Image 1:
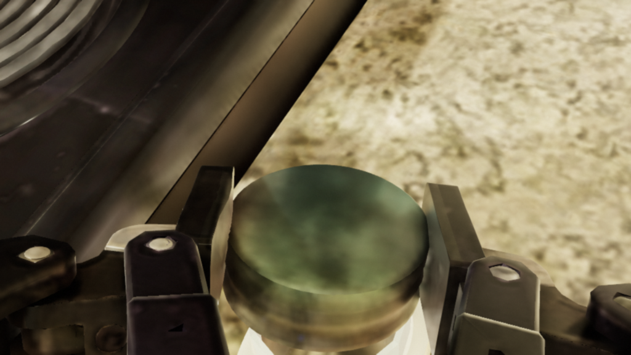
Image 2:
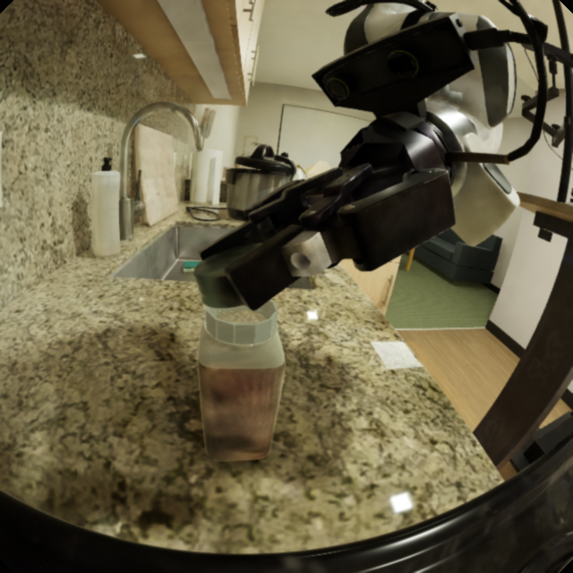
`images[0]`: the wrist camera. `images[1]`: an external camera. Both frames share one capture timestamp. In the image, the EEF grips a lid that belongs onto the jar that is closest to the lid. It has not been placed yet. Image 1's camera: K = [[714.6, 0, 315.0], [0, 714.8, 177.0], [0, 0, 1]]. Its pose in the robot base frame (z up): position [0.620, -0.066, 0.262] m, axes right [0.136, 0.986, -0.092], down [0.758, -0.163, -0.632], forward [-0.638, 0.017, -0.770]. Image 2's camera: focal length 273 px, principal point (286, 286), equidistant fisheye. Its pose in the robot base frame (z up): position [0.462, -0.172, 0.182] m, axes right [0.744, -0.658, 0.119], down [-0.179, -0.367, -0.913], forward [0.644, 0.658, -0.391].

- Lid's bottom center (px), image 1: (321, 275)
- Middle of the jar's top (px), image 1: (326, 301)
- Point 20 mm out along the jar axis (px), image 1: (319, 255)
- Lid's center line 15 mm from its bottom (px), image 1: (327, 223)
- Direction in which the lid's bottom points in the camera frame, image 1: [-0.07, 0.82, 0.56]
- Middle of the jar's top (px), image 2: (241, 306)
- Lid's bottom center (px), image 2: (243, 286)
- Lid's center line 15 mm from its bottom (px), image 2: (235, 259)
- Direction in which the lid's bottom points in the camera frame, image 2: [0.21, 0.89, 0.40]
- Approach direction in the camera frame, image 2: [-0.12, 0.91, 0.39]
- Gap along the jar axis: 12 mm
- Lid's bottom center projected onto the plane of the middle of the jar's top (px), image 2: (242, 306)
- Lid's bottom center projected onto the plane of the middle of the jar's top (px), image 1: (326, 301)
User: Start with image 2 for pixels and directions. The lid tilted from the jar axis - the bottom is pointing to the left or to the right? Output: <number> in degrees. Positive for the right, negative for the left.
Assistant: 19
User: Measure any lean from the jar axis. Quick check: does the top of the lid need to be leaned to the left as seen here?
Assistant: No.
